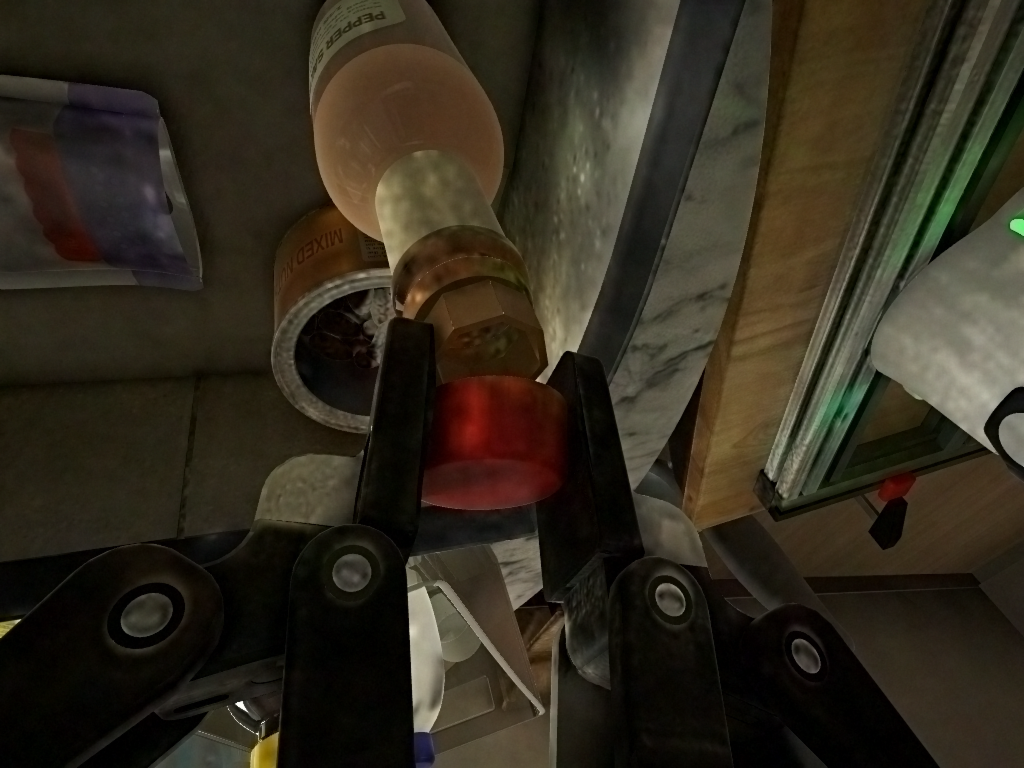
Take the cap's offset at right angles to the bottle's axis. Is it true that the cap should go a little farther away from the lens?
No
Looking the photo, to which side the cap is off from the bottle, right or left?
Left
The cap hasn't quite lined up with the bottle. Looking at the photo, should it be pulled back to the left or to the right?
It should be pulled back to the right.
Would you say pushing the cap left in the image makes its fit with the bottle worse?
Yes
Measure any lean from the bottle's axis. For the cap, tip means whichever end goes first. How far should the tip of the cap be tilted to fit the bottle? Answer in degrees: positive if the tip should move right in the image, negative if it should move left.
-16°
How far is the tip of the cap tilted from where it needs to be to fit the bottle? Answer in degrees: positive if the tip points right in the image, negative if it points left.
+16°
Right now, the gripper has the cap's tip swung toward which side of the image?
Right
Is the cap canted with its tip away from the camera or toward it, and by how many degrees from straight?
Tip toward the camera, 11°
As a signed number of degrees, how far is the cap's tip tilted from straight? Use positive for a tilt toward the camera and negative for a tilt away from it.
+11°
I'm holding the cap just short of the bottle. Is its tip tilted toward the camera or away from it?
Toward the camera.
